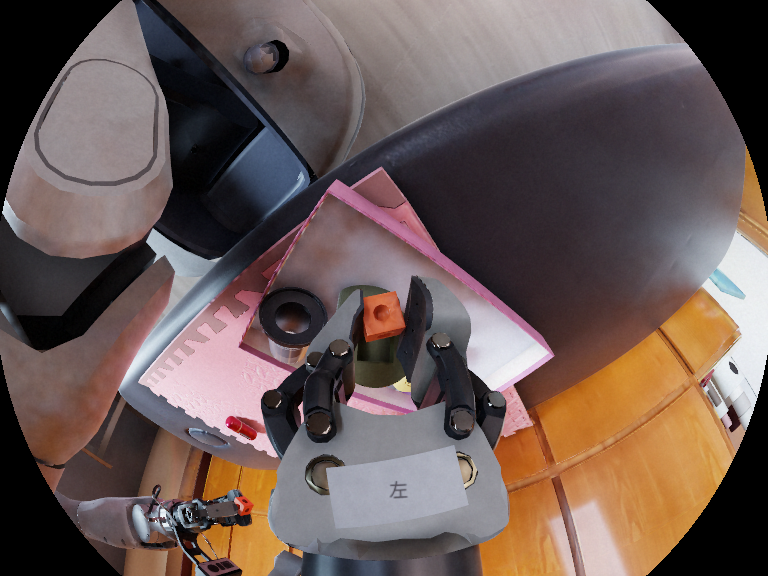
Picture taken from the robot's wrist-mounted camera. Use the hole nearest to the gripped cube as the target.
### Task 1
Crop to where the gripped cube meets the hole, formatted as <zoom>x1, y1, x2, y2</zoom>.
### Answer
<zoom>310, 270, 430, 390</zoom>
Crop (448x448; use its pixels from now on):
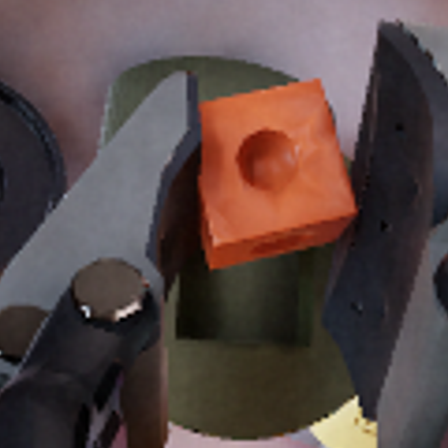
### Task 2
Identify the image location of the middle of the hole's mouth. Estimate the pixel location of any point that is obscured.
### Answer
(247, 275)
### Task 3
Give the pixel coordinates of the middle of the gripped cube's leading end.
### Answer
(257, 194)
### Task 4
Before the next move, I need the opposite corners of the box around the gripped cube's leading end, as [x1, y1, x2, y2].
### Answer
[179, 120, 336, 270]
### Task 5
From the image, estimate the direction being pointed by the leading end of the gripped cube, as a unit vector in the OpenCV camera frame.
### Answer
[-0.10, 0.35, 0.93]
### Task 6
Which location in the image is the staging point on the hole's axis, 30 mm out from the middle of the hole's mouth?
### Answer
(283, 252)
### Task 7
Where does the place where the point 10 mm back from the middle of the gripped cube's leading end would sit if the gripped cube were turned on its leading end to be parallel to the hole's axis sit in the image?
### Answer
(270, 180)
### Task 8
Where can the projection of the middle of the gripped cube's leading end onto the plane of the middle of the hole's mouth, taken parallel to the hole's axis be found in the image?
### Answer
(235, 216)
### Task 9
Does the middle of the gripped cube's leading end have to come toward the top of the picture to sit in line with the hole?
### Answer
No
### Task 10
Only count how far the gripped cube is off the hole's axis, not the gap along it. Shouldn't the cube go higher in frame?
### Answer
No
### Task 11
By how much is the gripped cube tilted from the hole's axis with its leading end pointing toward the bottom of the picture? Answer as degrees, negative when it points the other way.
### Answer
2
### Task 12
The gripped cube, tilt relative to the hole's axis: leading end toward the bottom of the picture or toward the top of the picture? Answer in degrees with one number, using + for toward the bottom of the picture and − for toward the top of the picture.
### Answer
2
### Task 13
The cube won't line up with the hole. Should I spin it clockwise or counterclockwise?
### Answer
Spin it 17° clockwise.
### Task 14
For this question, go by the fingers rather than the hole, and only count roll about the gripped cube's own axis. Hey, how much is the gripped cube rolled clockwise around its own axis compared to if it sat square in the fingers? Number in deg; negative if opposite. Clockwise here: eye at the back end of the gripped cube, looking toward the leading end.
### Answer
-15
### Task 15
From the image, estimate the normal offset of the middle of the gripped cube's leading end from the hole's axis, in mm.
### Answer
10
